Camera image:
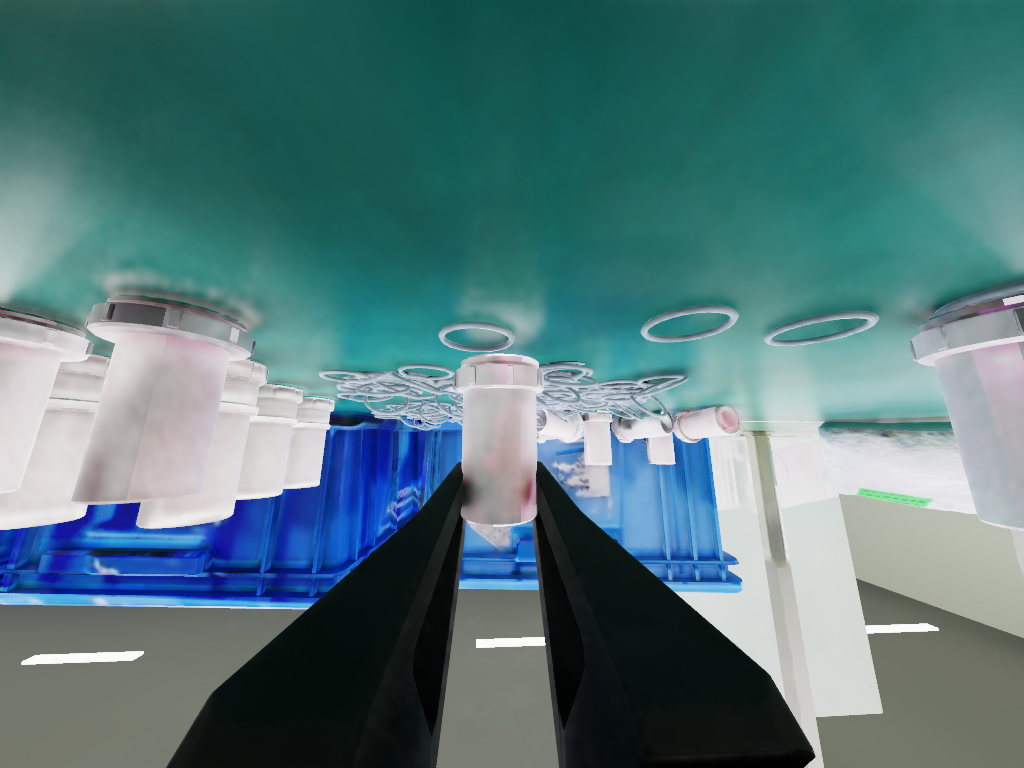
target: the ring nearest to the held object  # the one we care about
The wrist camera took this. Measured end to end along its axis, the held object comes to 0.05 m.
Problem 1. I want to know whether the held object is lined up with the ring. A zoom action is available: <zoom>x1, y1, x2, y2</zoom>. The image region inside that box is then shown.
<zoom>320, 290, 600, 570</zoom>
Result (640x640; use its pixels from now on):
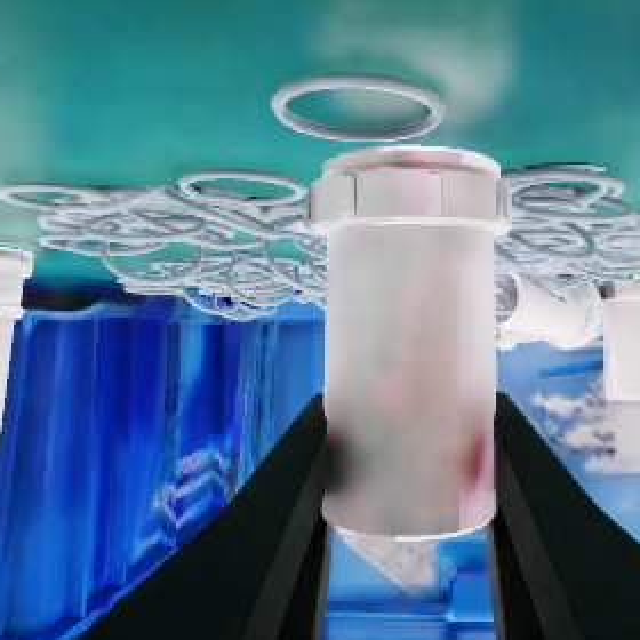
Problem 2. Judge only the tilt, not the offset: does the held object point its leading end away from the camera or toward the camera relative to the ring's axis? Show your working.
Leading end at x=411, y=164
50 mm back along its center line: x=409, y=510
If it were straight, that would be at x=407, y=517
The difference has a component of 5.8 px away from the camera
At about 1.56 px/mm, that's 5.8 / 1.56 = 3.7 mm
Its tail end leans asin(3.7 / 50) = 4° that way, so its leading end points toward the camera
Final answer: Toward
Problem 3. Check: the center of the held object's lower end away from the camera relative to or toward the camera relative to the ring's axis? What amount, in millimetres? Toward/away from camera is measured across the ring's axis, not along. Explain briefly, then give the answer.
Leading end at x=411, y=164, ring at x=358, y=116
Gap along the axis ≈ 4.6 mm
Pushed straight on, it lands at x=412, y=135
Its miss has a component of 17.8 px away from the camera
Scale that way ≈ 2.23 px/mm
Offset = 17.8 / 2.23 = 8.0 mm
Final answer: Away, 8.0 mm
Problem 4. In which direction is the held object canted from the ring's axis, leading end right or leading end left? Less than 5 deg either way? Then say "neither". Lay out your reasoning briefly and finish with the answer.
Leading end at x=411, y=164
50 mm back along its center line: x=409, y=510
If it were straight, that would be at x=407, y=517
The difference has a component of 3.0 px right
At about 7.18 px/mm, that's 3.0 / 7.18 = 0.4 mm
Its tail end leans asin(0.4 / 50) = 0° that way
Final answer: neither
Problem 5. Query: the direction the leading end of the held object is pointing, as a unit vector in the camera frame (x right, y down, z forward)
[0.00, -0.99, 0.13]
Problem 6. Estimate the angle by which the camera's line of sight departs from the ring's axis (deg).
70 deg
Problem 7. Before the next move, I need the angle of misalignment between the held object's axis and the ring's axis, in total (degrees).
4 deg
